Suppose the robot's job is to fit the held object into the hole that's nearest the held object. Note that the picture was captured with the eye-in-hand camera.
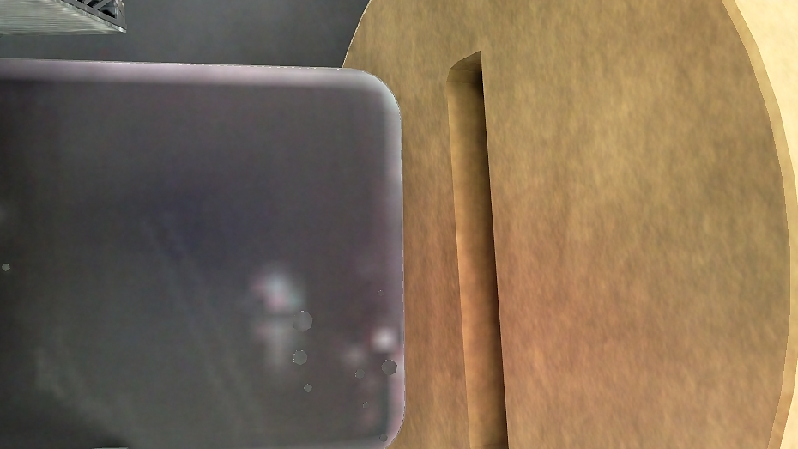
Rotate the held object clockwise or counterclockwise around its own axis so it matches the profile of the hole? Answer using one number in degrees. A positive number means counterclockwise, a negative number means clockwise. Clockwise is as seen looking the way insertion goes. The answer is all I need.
+6

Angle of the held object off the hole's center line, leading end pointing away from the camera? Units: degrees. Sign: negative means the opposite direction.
-18

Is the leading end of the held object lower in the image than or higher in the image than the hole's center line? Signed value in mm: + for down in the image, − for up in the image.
+1

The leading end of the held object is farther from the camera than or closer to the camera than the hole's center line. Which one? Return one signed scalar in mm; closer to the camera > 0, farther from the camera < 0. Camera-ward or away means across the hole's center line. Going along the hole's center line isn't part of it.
-9

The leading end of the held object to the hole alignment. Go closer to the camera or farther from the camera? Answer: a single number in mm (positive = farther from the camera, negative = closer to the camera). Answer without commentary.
-9
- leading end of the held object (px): (400, 262)
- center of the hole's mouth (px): (476, 257)
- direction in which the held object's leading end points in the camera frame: [0.97, -0.01, 0.26]
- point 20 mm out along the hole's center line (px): (391, 260)
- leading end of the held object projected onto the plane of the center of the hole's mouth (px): (451, 261)
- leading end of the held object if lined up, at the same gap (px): (424, 259)
